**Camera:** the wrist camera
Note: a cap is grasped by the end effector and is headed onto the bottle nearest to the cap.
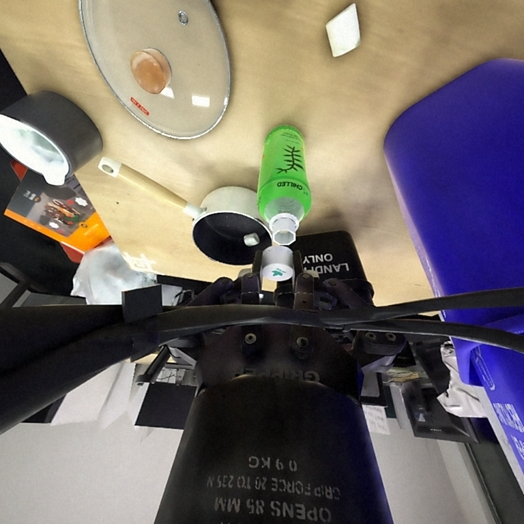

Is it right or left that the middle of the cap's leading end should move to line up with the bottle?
Right
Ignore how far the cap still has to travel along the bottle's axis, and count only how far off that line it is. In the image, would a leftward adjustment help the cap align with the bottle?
No
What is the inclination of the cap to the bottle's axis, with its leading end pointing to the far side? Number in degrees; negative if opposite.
-0.6
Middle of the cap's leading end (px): [277, 255]
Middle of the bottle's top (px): [283, 237]
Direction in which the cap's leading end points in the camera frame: [0.05, -0.81, 0.58]
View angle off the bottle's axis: 46.8°
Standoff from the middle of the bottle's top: 24.7 mm
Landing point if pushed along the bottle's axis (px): [278, 236]
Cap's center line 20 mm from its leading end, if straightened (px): [277, 272]
